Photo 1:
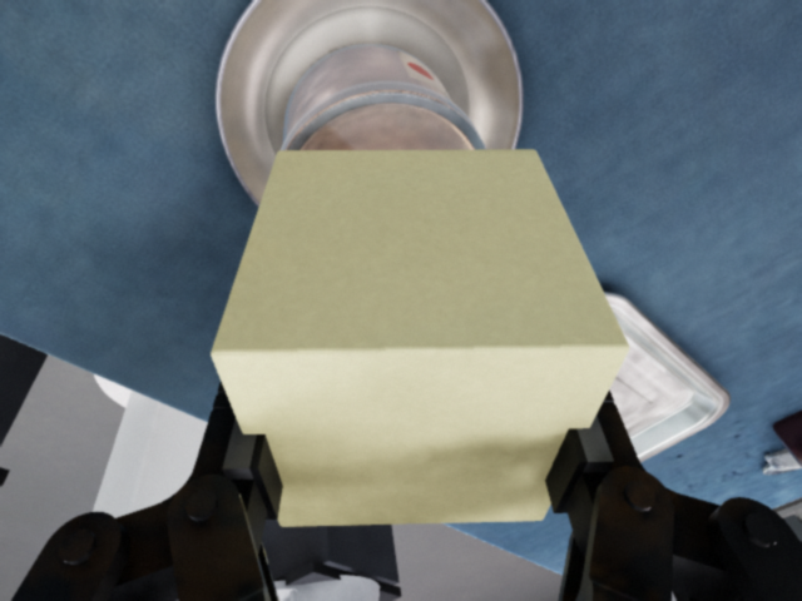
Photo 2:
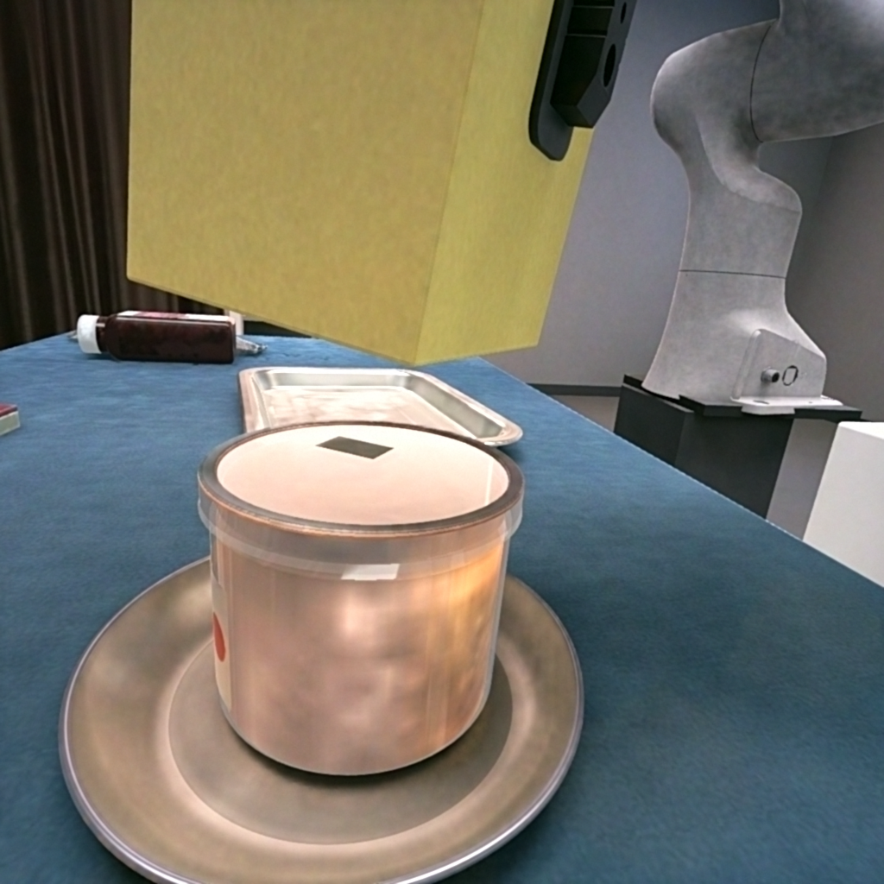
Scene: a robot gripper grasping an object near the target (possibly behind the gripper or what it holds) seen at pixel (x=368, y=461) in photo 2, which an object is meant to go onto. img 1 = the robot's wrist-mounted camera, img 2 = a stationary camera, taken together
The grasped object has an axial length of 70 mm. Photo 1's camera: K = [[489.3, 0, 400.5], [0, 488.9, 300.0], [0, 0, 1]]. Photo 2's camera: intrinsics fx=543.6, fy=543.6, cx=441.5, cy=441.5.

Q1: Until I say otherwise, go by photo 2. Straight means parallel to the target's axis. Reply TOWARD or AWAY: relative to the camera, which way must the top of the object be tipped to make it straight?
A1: AWAY
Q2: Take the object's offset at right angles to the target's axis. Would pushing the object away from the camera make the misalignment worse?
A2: No
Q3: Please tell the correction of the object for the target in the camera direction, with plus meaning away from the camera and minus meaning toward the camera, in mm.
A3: +3.1 mm
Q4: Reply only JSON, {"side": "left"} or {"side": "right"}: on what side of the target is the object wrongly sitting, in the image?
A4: {"side": "left"}
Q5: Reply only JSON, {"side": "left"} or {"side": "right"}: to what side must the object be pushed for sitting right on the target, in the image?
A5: {"side": "right"}
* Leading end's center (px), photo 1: (405, 252)
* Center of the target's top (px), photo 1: (386, 204)
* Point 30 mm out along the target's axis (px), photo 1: (398, 250)
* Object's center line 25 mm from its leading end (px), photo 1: (408, 308)
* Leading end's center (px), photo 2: (359, 317)
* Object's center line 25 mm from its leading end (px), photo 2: (377, 206)
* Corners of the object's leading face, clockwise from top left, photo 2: (124, 279), (333, 292), (537, 347), (413, 369)
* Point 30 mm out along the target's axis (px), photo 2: (373, 347)
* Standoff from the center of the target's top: 37.3 mm
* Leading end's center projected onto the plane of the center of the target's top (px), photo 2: (354, 464)
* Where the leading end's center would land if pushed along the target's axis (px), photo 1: (390, 193)
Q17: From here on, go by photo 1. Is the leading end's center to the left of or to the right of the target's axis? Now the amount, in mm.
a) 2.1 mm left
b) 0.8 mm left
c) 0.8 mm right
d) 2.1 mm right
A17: d
